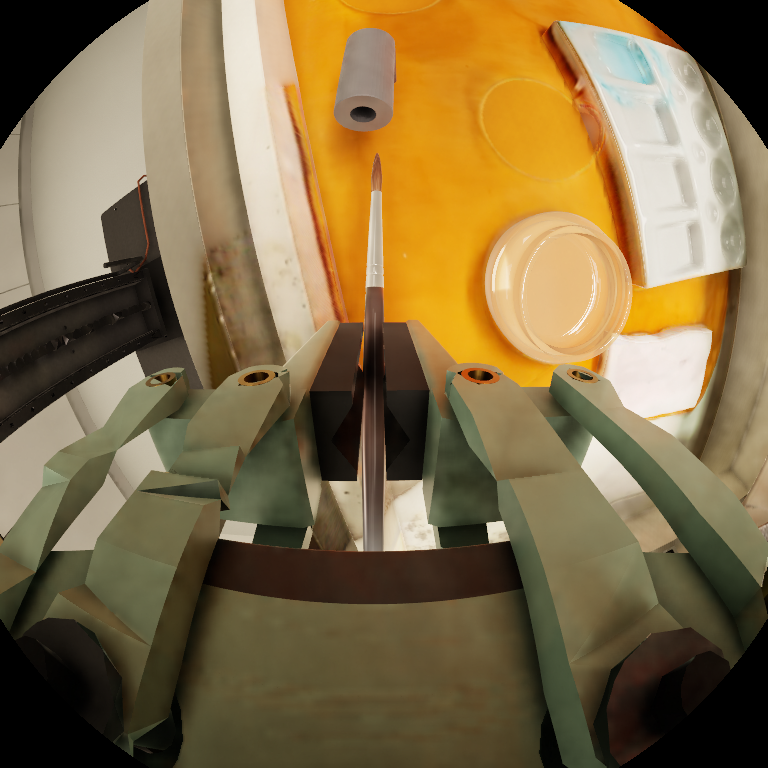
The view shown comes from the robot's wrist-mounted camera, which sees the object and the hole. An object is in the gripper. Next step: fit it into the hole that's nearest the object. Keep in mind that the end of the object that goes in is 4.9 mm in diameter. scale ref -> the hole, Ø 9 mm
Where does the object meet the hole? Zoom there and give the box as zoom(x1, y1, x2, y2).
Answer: zoom(310, 100, 450, 240)
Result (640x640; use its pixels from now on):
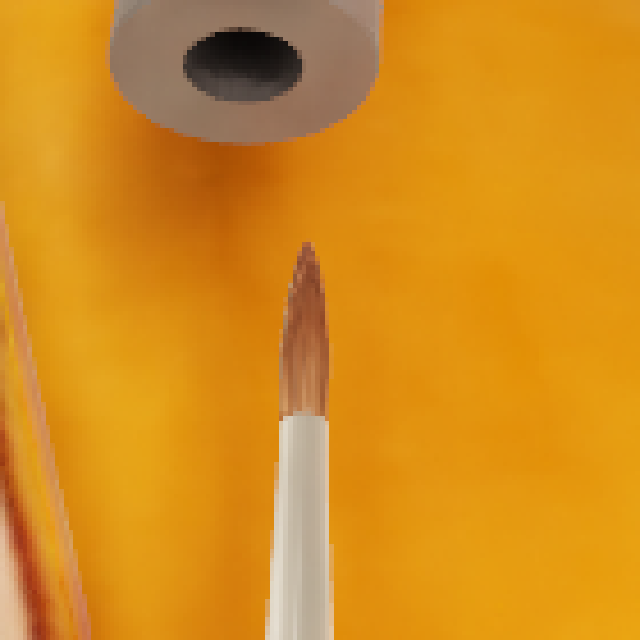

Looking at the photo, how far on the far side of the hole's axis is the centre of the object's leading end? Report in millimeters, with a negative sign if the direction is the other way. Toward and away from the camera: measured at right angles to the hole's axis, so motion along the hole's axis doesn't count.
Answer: 15.8

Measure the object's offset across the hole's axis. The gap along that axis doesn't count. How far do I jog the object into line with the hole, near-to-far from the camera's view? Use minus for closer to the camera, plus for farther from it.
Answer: -15.8 mm

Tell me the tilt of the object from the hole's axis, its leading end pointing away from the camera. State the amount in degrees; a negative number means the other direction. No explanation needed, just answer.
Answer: -1.5

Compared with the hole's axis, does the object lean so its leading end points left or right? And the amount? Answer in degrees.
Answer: 1.3° left
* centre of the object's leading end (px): (308, 242)
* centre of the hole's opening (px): (243, 66)
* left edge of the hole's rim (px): (182, 65)
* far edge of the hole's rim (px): (241, 102)
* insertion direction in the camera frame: [0.03, -0.99, -0.10]
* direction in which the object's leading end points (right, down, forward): [0.01, -0.99, -0.13]
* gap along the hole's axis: 6.4 mm
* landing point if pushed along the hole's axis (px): (311, 187)
